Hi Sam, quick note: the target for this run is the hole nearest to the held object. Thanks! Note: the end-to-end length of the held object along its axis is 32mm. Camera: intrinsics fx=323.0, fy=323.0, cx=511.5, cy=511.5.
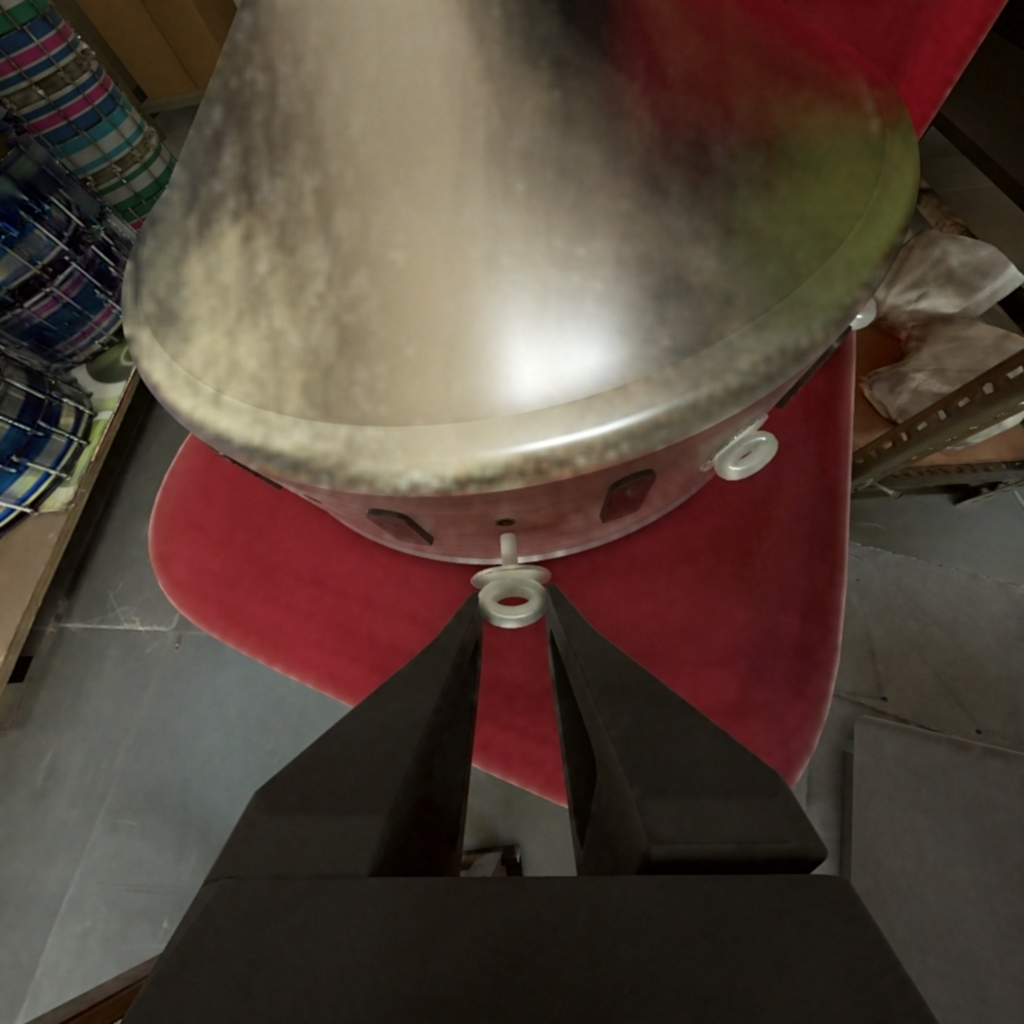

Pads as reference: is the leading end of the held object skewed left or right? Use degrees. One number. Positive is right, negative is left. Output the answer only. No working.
-4
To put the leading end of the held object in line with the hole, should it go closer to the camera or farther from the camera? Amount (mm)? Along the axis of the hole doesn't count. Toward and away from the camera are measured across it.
closer, 0.4 mm
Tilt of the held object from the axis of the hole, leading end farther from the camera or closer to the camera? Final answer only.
farther
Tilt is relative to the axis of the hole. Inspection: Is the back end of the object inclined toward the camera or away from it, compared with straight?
The back end is inclined 5° toward the camera.
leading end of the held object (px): (508, 536)
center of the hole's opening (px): (505, 523)
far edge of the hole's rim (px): (505, 526)
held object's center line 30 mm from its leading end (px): (514, 622)
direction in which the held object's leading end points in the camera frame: [-0.08, -0.89, 0.45]
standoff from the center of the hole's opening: 5.0 mm
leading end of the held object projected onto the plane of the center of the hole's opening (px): (507, 523)
